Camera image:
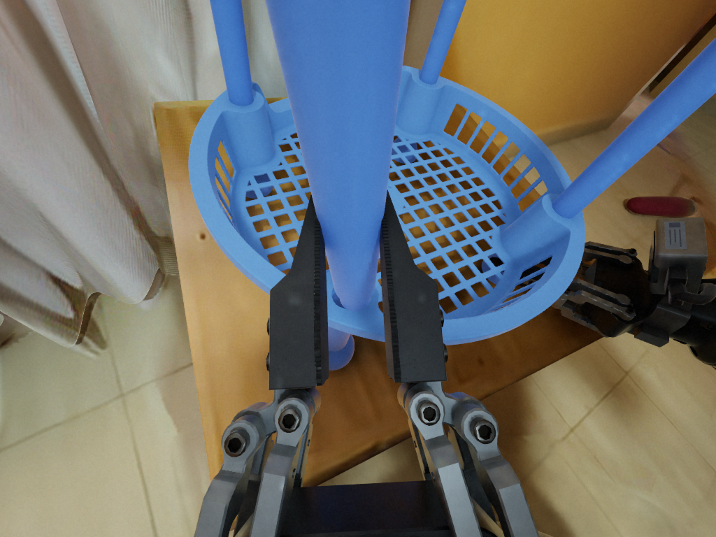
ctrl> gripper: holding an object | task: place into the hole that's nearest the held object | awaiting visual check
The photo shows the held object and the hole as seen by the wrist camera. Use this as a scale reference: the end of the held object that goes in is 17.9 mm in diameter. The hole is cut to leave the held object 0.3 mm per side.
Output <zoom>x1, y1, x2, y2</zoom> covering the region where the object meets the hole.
<zoom>290, 230, 440, 380</zoom>
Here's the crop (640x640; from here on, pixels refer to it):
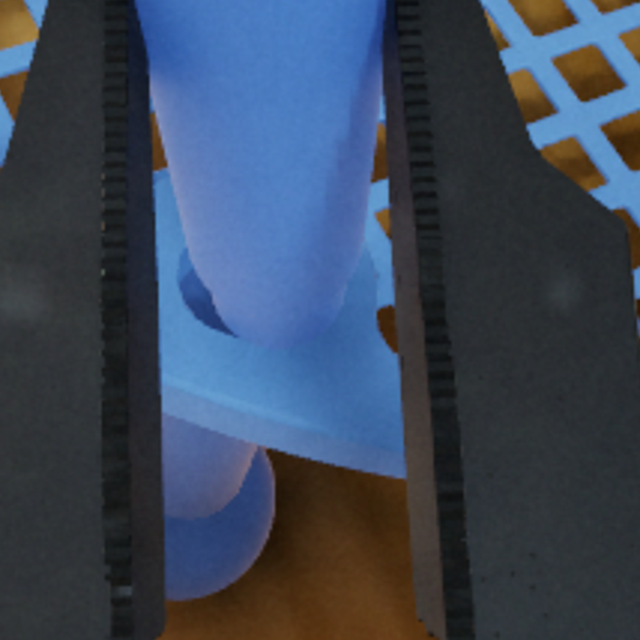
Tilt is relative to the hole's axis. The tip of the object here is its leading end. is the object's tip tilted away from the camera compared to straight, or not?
yes
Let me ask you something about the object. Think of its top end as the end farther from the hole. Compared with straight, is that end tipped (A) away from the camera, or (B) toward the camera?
B
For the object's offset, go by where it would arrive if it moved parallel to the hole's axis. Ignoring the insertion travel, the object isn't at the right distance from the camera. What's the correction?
Move it farther from the camera.
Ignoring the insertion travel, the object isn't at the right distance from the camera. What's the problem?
It's too close to the camera.
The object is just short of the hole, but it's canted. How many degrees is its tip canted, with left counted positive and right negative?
-7°
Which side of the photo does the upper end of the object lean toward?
The left.
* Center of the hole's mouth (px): (243, 276)
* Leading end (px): (278, 286)
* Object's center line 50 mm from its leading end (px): (269, 127)
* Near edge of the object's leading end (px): (260, 349)
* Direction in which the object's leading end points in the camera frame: [0.01, 0.40, 0.92]
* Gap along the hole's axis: 8.6 mm
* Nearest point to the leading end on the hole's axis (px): (251, 247)
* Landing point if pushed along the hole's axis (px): (268, 313)
